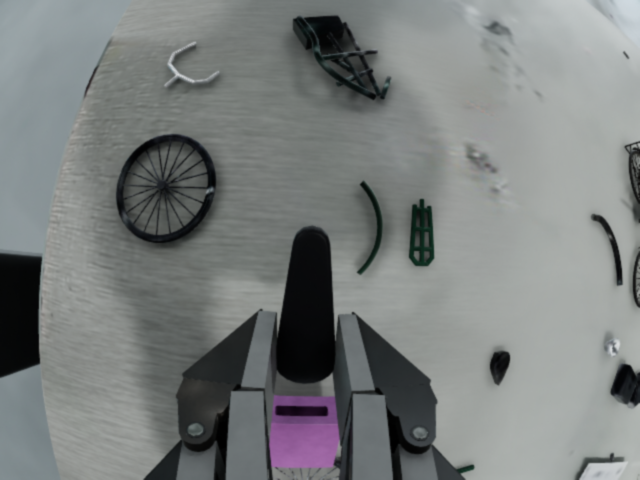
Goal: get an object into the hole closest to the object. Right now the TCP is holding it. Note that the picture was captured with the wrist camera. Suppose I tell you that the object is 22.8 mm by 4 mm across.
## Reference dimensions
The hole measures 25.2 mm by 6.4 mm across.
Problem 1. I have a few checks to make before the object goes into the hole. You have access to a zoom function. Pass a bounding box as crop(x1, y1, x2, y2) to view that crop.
crop(130, 180, 430, 480)
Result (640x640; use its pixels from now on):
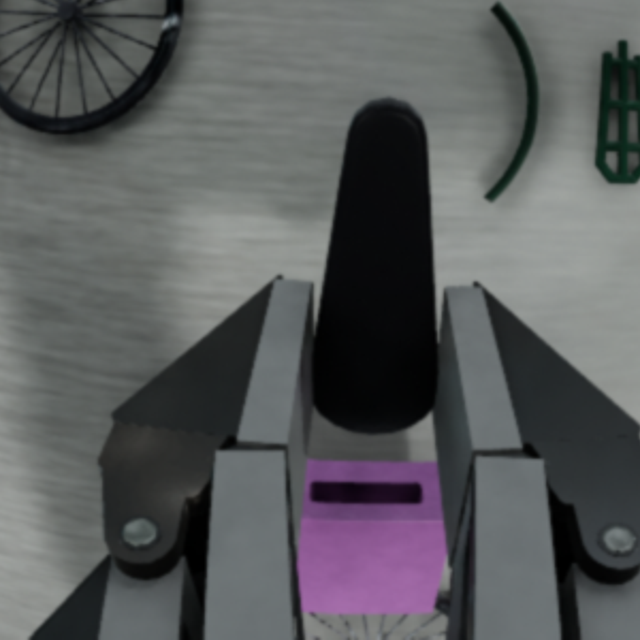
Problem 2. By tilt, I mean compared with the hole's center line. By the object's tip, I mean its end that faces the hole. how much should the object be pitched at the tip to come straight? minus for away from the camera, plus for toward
+4°
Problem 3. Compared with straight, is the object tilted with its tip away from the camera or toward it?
It's tilted with its tip away from the camera.
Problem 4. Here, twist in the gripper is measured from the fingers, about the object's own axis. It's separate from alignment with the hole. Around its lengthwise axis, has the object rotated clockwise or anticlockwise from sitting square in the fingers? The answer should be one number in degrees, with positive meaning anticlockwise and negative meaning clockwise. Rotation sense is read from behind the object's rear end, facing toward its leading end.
-1
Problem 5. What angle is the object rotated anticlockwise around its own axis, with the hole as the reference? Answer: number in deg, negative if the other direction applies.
-2
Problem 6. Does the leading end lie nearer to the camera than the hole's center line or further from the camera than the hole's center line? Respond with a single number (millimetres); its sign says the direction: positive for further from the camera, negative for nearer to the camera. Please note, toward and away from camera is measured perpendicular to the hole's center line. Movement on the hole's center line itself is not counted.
-8
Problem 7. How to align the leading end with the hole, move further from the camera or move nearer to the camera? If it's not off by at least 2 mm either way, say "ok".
further
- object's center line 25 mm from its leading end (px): (375, 330)
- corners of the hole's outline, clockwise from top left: (310, 480), (421, 482), (424, 503), (309, 501)
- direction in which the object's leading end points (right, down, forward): [-0.06, 0.92, 0.39]
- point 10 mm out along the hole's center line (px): (368, 464)
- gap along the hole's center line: 29 mm
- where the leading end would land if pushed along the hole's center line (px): (364, 520)
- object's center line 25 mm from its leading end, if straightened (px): (380, 324)
